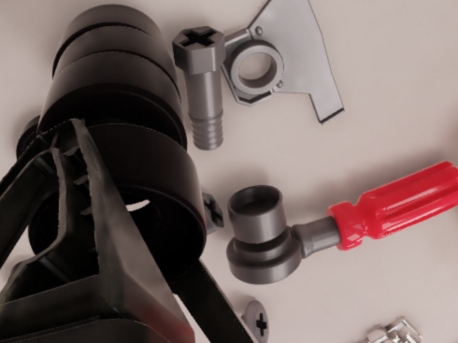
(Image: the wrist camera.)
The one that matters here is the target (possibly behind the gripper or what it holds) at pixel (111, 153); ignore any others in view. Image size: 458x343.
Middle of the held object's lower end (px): [118, 182]
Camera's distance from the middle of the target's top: 14.5 cm
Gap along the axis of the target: 7 mm
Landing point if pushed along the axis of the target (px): [118, 166]
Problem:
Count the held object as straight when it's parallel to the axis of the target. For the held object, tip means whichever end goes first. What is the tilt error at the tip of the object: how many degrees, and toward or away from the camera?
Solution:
5° toward the camera
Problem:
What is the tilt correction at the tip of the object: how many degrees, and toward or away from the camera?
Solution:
5° away from the camera
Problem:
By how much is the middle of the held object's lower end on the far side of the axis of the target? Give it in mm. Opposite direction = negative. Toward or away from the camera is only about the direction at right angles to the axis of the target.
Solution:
5
